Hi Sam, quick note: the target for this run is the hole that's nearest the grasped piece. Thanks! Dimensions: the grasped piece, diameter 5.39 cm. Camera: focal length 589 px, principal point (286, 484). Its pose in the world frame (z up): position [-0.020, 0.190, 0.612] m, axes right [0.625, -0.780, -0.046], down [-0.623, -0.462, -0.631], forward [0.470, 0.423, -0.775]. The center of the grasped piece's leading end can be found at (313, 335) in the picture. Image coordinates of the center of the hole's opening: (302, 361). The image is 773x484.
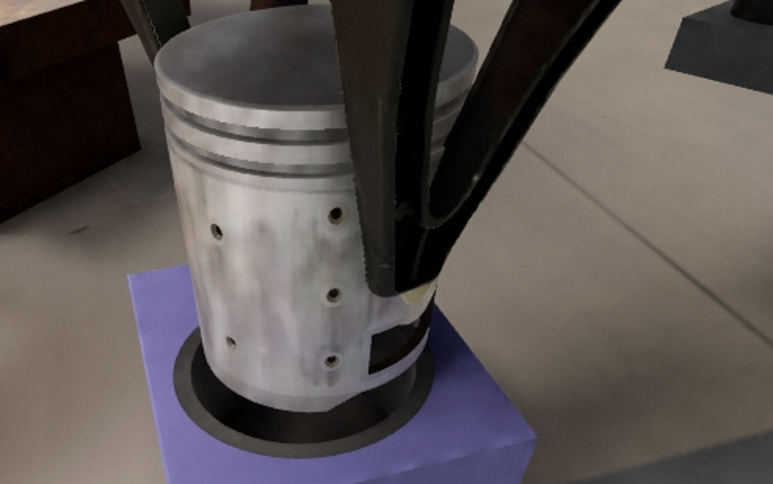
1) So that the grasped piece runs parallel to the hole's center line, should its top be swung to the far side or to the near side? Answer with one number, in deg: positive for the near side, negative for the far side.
0

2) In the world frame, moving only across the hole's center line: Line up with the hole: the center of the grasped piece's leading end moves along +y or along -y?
-y

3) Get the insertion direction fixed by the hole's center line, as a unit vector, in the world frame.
[0.00, 0.00, -1.00]

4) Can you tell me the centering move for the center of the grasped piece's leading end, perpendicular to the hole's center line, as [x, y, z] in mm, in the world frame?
[-6.1, -1.0, 0.0]

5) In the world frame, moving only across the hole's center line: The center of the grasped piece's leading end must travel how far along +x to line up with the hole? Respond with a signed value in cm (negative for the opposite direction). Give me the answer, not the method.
-0.61

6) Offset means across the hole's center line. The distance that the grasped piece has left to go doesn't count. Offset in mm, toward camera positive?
-5.4 mm

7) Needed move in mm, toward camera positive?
5.4 mm

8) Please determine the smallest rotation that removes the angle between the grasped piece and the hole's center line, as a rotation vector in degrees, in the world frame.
[-1, 0, 0]

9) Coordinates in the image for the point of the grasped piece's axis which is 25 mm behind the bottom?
(313, 238)

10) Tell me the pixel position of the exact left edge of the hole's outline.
(191, 365)

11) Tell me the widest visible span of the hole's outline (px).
226

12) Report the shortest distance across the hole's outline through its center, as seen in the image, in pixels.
146

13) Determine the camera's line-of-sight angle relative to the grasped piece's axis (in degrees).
53

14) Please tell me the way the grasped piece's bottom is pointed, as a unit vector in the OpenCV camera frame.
[0.03, 0.63, 0.78]

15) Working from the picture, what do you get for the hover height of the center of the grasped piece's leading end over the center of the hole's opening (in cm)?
0.38

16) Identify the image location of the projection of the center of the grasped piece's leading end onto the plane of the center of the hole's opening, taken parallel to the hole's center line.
(314, 347)
